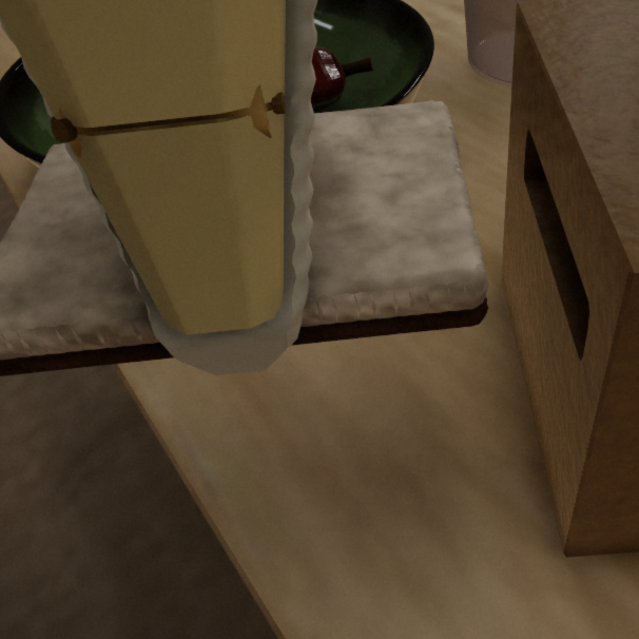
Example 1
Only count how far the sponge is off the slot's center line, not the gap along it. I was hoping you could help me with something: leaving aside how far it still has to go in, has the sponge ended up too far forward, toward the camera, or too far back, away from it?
forward
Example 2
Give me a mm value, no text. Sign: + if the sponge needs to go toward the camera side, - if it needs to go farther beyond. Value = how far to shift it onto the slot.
-9
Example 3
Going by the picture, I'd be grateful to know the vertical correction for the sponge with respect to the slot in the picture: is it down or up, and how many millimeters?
Down, 9 mm
